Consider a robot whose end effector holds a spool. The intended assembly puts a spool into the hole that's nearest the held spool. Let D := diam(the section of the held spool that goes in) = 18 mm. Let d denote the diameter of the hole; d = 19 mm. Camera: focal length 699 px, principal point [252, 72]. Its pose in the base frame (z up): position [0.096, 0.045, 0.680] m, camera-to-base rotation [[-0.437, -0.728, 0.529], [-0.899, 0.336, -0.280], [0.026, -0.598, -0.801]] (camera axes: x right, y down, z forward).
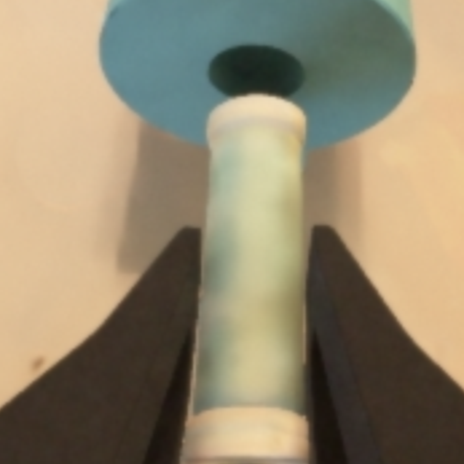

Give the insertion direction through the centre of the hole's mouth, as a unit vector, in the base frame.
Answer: [0.88, -0.48, 0.00]
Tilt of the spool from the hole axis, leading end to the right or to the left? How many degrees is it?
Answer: left, 1°
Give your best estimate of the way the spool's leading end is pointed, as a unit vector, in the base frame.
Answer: [0.89, -0.46, 0.02]
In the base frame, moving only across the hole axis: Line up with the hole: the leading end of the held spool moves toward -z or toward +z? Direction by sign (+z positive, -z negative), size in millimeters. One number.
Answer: 0
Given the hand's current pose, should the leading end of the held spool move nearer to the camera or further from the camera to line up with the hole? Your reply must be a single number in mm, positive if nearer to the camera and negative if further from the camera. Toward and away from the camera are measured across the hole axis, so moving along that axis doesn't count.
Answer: 0
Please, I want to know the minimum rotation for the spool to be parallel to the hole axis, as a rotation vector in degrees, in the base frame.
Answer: [1, 1, -1]
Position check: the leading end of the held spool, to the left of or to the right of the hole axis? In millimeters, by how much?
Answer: right, 1 mm
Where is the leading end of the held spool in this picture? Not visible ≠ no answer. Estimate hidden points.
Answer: [256, 118]
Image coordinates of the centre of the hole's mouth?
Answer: [256, 75]
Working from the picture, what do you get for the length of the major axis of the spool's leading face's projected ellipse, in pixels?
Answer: 97 px
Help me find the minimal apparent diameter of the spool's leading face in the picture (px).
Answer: 51 px
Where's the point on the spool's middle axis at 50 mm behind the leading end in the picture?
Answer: [248, 413]
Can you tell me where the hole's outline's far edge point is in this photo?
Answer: [254, 102]
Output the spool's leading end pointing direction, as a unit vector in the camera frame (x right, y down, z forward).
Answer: [0.03, -0.81, 0.58]
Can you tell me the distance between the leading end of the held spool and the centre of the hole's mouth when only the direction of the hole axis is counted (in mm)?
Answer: 10 mm
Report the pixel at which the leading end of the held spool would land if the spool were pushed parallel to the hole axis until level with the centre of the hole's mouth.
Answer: [259, 74]
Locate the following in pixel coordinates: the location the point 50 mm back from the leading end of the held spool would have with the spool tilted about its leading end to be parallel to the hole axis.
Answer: [240, 411]
